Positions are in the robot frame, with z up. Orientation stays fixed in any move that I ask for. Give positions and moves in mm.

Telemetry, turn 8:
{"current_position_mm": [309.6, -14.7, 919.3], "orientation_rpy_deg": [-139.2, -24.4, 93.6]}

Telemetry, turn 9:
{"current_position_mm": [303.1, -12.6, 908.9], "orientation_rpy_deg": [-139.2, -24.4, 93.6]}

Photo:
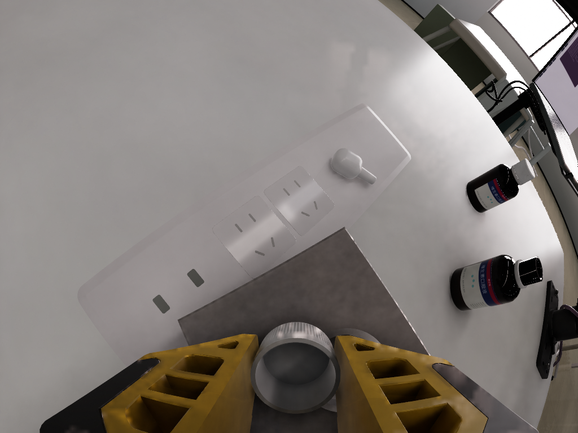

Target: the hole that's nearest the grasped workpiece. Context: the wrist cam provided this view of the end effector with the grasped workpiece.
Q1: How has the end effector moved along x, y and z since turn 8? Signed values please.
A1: [-6.5, 2.1, -10.4]
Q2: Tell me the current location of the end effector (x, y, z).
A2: [303.1, -12.6, 908.9]
